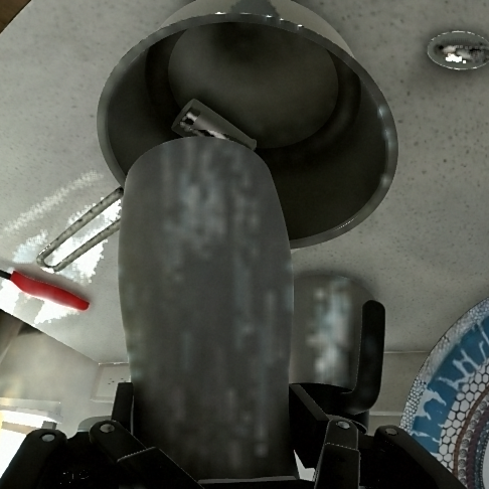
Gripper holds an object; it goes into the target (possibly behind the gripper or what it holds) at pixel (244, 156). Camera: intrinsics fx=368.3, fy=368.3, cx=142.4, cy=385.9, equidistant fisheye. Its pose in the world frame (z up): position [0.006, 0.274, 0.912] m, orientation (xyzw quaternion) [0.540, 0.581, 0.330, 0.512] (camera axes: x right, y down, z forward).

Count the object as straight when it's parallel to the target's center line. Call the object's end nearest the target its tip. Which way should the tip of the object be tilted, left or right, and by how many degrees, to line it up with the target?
Right, 13 degrees
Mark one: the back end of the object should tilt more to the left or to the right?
left
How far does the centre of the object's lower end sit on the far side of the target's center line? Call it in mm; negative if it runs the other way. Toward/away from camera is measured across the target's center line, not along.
11.3
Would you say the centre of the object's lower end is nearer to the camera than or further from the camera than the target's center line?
further
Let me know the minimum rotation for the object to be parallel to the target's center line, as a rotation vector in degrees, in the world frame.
[13, -8, 0]
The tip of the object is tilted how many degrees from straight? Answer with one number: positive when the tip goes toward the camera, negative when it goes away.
+8°
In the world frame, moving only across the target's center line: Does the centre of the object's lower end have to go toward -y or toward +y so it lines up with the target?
+y
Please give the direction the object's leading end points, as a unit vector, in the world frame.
[-0.15, -0.22, -0.96]
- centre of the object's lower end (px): [198, 184]
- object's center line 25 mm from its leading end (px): [201, 220]
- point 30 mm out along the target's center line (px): [240, 190]
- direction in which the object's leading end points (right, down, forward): [0.00, -0.99, 0.15]
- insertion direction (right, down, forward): [0.24, -0.94, 0.26]
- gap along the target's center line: 20.1 mm
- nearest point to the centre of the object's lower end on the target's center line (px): [242, 178]
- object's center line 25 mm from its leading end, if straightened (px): [191, 215]
